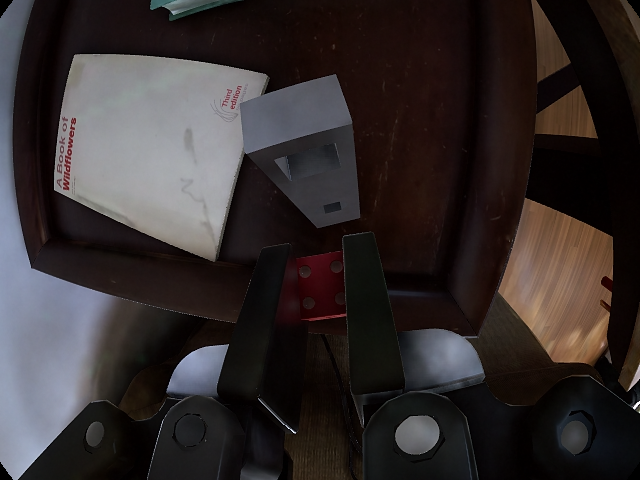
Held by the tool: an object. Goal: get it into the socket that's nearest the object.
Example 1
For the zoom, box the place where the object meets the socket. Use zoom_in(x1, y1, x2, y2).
zoom_in(140, 130, 440, 430)
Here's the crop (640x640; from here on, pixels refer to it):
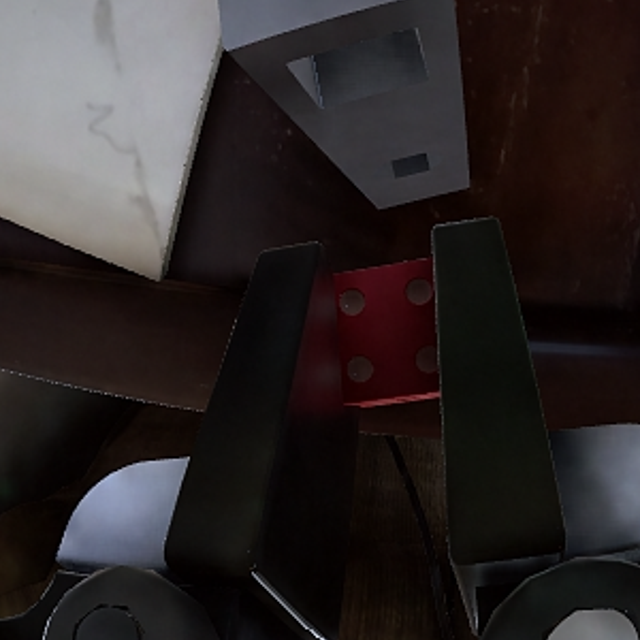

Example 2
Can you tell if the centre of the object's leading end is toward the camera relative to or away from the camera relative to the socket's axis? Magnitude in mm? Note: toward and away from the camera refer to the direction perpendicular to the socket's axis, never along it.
away, 3.9 mm

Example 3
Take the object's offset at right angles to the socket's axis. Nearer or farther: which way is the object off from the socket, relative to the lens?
Farther

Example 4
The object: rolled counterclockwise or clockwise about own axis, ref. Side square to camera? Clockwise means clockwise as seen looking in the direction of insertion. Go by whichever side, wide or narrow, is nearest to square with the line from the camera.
counterclockwise

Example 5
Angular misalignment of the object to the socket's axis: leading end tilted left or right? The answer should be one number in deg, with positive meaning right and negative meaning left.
4.3

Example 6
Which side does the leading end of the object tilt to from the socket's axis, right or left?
right

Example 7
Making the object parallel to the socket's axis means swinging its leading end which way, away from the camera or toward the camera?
toward

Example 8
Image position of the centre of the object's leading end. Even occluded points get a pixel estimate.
[391, 280]

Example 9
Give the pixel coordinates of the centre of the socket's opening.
[363, 72]

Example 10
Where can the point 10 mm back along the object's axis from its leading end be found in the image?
[402, 360]

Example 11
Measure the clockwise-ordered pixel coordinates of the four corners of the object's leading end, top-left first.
[317, 275], [446, 253], [454, 283], [348, 300]

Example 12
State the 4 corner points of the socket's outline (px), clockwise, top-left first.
[284, 63], [417, 26], [429, 80], [320, 109]

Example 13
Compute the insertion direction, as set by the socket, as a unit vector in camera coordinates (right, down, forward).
[-0.21, -0.96, 0.17]

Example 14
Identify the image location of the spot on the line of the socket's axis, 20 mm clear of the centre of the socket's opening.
[397, 222]

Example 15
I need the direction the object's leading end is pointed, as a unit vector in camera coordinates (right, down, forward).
[-0.12, -0.94, 0.33]

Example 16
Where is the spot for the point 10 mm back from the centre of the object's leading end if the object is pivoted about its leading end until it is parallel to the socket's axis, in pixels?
[408, 359]

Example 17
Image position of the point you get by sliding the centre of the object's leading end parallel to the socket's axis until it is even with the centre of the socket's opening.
[350, 88]
